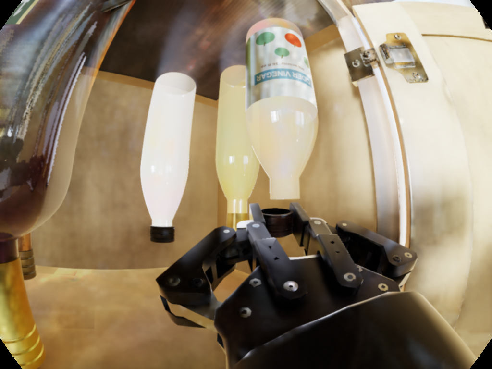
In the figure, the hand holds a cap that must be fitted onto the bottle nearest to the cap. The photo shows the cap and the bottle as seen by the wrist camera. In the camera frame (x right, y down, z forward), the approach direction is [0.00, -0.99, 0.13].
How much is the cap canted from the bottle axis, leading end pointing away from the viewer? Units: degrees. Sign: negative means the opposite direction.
-12
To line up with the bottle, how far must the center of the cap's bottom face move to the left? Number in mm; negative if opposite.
-7.9
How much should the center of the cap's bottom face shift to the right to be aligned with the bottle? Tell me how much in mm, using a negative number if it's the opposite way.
7.9
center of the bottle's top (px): (284, 199)
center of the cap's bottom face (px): (275, 211)
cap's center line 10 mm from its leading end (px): (275, 223)
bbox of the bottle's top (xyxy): [270, 198, 299, 200]
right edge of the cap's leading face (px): (293, 211)
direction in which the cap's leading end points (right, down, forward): [-0.01, -1.00, -0.08]
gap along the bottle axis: 9.9 mm
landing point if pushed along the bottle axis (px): (275, 199)
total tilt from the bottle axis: 12 degrees
